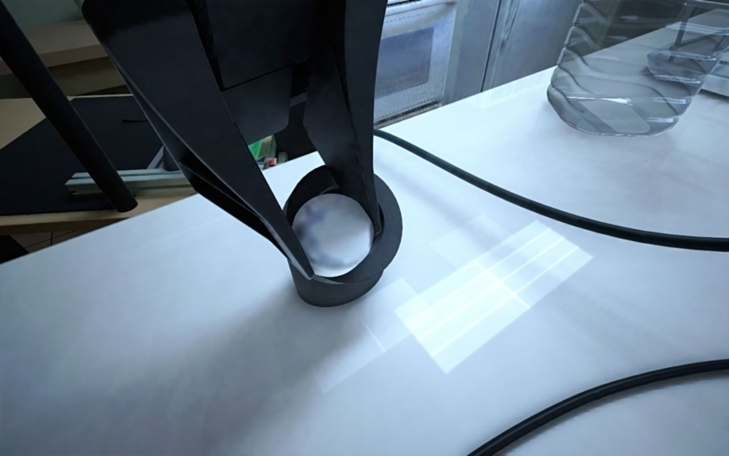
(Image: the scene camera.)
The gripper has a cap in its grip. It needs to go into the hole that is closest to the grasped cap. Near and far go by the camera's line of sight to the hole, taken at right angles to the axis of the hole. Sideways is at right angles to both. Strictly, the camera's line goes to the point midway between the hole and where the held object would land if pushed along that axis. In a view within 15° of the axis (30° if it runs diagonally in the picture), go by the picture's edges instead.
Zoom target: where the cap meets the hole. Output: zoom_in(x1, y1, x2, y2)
zoom_in(190, 130, 400, 340)
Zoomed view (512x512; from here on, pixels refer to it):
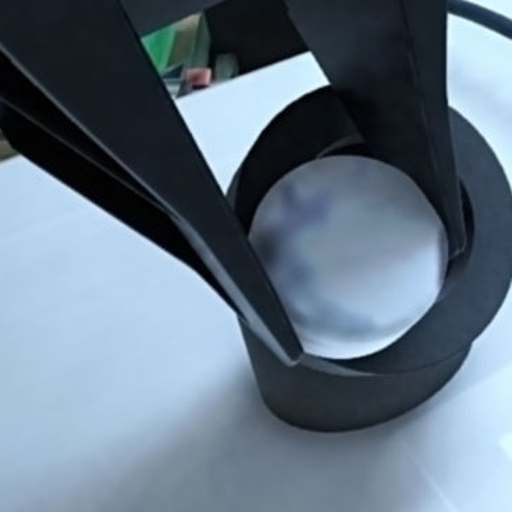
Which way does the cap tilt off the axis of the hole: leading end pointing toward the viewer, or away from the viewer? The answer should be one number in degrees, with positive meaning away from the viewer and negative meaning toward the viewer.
1
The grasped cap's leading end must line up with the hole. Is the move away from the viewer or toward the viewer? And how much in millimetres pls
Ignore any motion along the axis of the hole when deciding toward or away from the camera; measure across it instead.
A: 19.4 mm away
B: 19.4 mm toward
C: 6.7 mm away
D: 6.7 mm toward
A
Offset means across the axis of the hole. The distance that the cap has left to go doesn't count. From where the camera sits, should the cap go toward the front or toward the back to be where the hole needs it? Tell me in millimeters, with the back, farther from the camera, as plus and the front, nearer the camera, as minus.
+19.4 mm
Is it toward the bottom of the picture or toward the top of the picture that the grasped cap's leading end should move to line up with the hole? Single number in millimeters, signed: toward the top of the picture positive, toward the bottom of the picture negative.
4.0
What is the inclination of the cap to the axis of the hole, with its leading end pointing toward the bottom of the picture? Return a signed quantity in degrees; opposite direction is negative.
10
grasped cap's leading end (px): (338, 268)
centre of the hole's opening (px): (387, 221)
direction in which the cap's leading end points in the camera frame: [-0.27, 0.32, 0.91]
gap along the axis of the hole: 8.5 mm
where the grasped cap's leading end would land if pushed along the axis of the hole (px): (328, 273)
